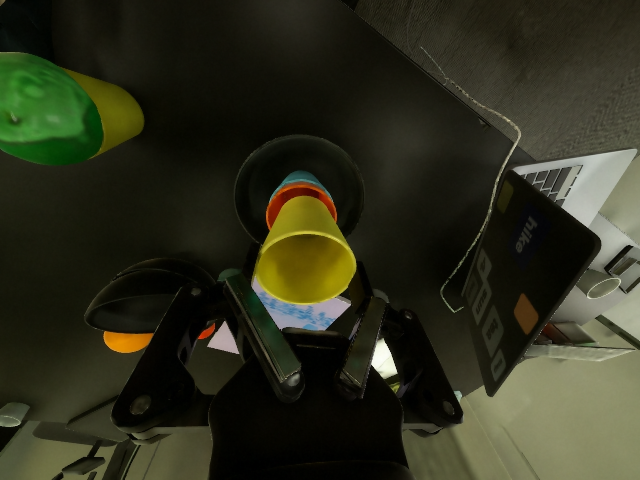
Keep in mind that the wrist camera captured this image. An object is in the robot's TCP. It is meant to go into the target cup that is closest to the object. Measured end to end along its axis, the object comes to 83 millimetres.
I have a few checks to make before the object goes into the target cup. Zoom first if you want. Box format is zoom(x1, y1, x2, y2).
zoom(230, 170, 370, 310)
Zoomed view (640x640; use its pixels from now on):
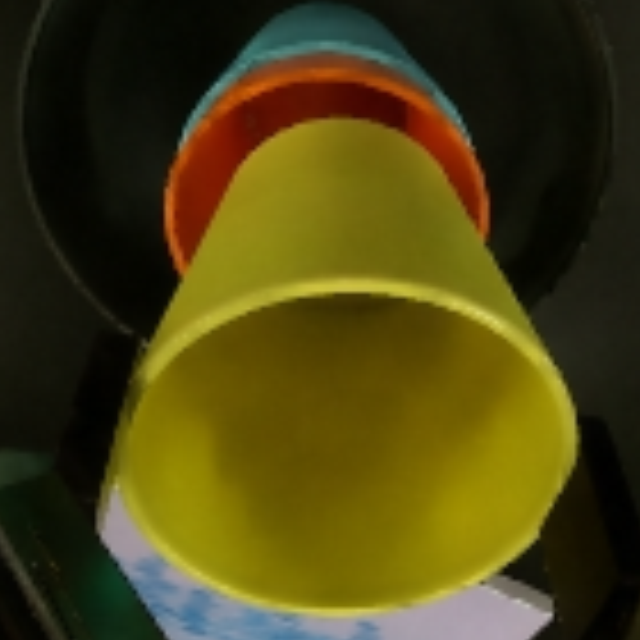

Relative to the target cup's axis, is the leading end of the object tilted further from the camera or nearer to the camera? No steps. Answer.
nearer

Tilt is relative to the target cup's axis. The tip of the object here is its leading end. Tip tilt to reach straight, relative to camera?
3.6° away from the camera.

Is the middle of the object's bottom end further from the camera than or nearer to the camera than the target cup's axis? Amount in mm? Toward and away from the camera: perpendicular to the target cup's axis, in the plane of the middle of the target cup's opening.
nearer, 3.2 mm

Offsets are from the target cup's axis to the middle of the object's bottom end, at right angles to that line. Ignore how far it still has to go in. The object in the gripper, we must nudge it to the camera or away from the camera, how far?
Away from the camera, 3.2 mm.

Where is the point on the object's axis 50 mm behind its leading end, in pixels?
x=345, y=351

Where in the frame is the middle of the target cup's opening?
x=328, y=227

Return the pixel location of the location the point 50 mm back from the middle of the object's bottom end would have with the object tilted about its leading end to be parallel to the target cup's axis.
x=346, y=338

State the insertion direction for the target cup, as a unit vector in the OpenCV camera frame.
[-0.08, -0.54, 0.84]

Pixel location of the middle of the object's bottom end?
x=341, y=222

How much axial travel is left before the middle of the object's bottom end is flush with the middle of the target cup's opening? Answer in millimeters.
3.7 mm

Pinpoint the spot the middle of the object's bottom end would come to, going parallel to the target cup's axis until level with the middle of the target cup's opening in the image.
x=340, y=215
